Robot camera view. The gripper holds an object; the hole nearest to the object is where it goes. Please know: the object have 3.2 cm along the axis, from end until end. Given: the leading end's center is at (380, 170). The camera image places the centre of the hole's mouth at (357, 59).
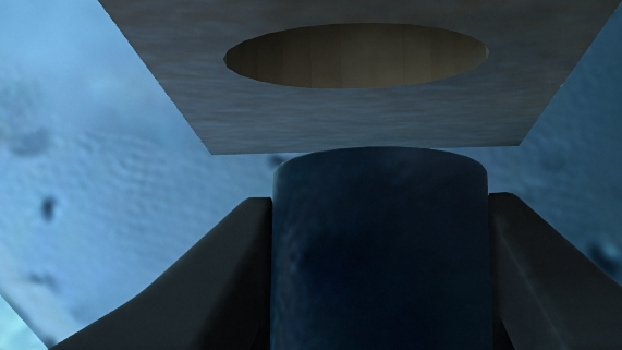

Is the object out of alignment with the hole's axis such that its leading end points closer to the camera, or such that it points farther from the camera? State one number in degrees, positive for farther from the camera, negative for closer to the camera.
4.0
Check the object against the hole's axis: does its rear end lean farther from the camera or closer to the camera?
closer
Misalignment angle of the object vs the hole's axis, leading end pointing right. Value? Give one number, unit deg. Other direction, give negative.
1.4
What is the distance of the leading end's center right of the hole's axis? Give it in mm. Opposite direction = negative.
2
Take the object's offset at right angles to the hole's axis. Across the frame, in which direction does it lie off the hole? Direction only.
right
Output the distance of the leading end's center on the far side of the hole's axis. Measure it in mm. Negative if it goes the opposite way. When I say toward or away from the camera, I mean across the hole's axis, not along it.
8
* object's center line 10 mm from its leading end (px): (380, 260)
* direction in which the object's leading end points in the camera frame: [-0.01, -0.94, 0.33]
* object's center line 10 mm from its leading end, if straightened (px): (383, 260)
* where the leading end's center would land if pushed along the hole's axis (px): (377, 75)
